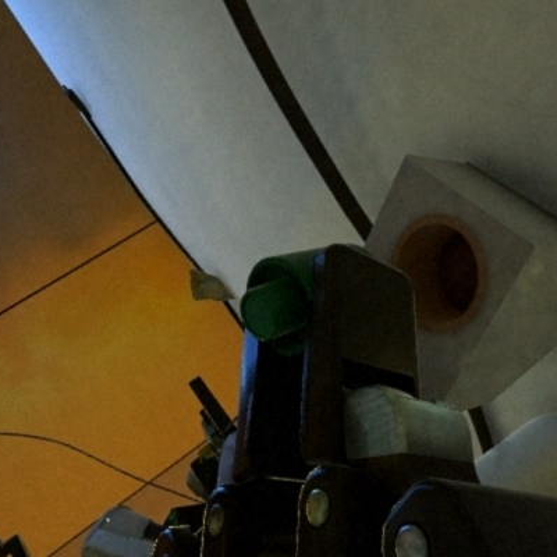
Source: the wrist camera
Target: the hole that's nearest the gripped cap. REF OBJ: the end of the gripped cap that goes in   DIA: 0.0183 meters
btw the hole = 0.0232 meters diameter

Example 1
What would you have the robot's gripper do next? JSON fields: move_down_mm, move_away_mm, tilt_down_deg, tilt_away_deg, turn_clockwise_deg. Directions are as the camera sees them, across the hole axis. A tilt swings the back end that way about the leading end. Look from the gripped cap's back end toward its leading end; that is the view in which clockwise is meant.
{"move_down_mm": 0.0, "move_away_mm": -4.6, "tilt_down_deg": -12, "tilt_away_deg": 3, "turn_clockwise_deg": 0}
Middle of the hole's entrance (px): x=435, y=273
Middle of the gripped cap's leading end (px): x=354, y=278
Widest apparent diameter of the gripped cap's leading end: 75 px
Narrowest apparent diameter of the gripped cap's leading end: 55 px
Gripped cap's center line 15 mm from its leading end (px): x=305, y=297
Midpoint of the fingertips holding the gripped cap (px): x=325, y=284
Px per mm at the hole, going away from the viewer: 3.5
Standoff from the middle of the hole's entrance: 22 mm
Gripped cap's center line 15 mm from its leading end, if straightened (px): x=300, y=282
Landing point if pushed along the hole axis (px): x=419, y=274
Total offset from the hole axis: 5 mm
